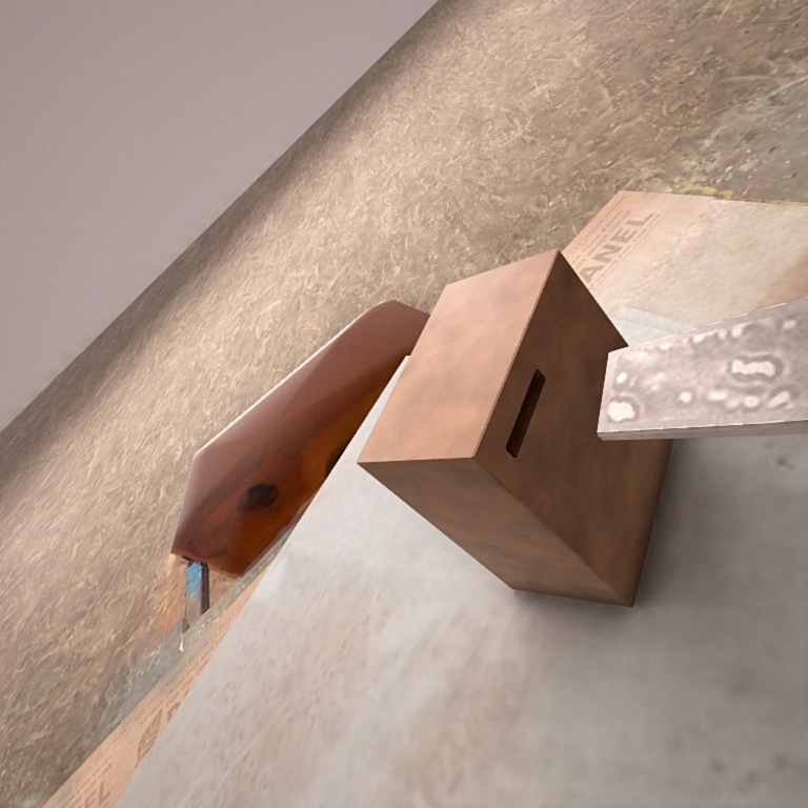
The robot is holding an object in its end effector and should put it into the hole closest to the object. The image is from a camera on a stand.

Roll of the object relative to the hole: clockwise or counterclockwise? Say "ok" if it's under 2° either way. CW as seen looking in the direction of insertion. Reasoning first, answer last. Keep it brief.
Across its leading end, its midline runs from [600, 438] to [612, 353]
Matched to the hole, that would run from [596, 434] to [616, 358]
So it's rolled about 10° counterclockwise
Final answer: Counterclockwise
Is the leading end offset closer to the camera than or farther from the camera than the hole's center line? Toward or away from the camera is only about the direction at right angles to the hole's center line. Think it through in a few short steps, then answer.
Leading end at [606, 394], hole at [526, 412]
Gap along the axis ≈ 19.1 mm
Pushed straight in, it lands at [530, 404]
Its miss has a component of 4.7 px farther from the camera
Scale that way ≈ 2.74 px/mm
Offset = 4.7 / 2.74 = 1.7 mm
Final answer: Farther
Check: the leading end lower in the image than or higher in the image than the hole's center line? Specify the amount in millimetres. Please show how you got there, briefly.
Leading end at [606, 394], hole at [526, 412]
Gap along the axis ≈ 19.1 mm
Pushed straight in, it lands at [530, 404]
Its miss has a component of 7.6 px up in the image
Scale that way ≈ 4.46 px/mm
Offset = 7.6 / 4.46 = 1.7 mm
Final answer: 1.7 mm higher
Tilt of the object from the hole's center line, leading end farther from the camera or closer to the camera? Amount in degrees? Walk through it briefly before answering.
If it were straight, the object would be seen about 60° from end-on
It's seen about 61° from end-on
Its rear end leans 61 - 60 = 1° farther from the camera, so its leading end points closer to the camera
Final answer: 1° closer
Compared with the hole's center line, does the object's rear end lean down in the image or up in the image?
Up
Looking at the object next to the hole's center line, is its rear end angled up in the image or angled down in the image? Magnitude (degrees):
2° up
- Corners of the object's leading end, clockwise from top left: [608, 349], [616, 357], [604, 442], [596, 435]
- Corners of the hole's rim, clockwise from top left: [536, 367], [546, 378], [515, 460], [504, 449]
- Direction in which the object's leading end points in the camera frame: [-0.67, 0.14, 0.73]
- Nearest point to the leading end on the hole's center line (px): [603, 403]
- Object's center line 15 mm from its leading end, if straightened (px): [679, 386]
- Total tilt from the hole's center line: 2°
